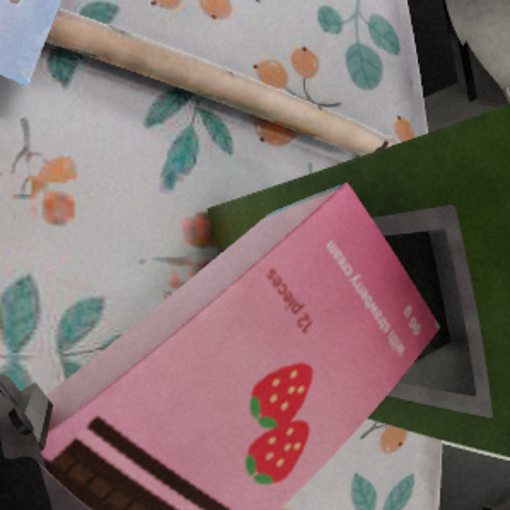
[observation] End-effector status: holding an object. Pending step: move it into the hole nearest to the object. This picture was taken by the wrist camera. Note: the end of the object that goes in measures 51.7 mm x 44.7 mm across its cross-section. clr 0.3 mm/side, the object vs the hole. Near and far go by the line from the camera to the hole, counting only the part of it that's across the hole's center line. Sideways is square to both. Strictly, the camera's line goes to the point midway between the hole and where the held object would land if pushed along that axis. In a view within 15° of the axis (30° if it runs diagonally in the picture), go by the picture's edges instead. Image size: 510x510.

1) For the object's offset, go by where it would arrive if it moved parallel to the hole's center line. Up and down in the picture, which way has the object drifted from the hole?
Up

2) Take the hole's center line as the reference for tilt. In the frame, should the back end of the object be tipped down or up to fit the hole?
up

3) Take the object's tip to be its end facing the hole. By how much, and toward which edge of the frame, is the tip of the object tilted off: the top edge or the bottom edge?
21.6° toward the top edge

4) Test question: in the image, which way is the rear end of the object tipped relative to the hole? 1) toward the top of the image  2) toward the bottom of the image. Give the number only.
2

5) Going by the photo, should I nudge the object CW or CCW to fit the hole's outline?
Nudge it 4.4° CW.

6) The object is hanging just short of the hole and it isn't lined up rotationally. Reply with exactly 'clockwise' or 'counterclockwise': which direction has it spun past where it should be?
counterclockwise
